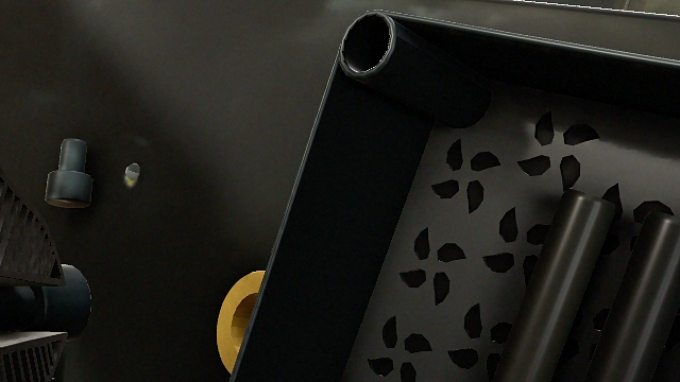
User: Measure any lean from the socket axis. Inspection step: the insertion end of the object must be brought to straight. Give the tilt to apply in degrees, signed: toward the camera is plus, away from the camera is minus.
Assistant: 8°
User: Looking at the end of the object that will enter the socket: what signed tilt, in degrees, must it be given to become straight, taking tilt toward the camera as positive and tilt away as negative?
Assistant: 8°
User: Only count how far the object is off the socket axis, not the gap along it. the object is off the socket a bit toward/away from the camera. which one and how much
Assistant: away, 10.2 mm
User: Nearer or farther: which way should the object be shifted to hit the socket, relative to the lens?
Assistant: Nearer
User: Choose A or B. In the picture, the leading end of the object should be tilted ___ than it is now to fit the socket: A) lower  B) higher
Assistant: A
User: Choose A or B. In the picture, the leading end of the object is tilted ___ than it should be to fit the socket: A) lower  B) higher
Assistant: B
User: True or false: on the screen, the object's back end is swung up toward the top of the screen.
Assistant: False
